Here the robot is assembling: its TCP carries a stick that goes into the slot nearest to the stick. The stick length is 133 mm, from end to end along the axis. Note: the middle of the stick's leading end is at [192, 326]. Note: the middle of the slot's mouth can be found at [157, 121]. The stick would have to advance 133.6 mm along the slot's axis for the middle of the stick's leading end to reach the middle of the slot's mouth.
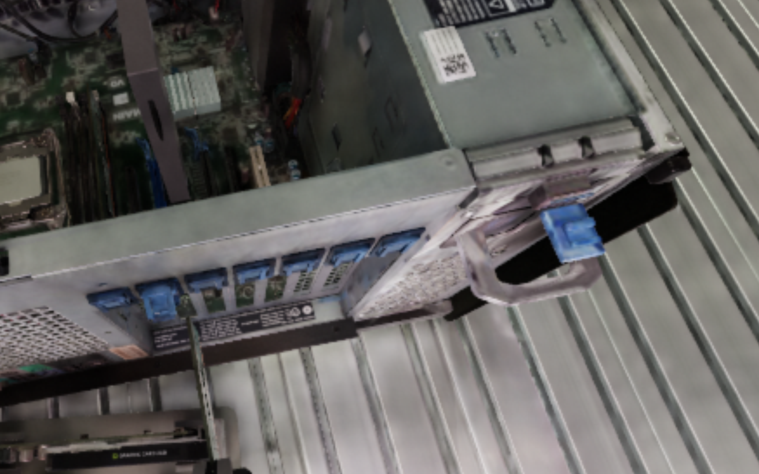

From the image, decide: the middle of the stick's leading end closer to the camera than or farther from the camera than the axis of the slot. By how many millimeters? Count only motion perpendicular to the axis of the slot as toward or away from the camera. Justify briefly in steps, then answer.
Leading end at [192, 326], slot at [157, 121]
Gap along the axis ≈ 133.6 mm
Pushed straight in, it lands at [152, 93]
Its miss has a component of 28.5 px closer to the camera
Scale that way ≈ 1.47 px/mm
Offset = 28.5 / 1.47 = 19.4 mm
=> Closer, 19.4 mm
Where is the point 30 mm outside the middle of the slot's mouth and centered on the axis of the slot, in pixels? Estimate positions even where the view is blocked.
[164, 163]
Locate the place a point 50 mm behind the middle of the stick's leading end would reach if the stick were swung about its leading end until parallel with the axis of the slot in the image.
[212, 439]
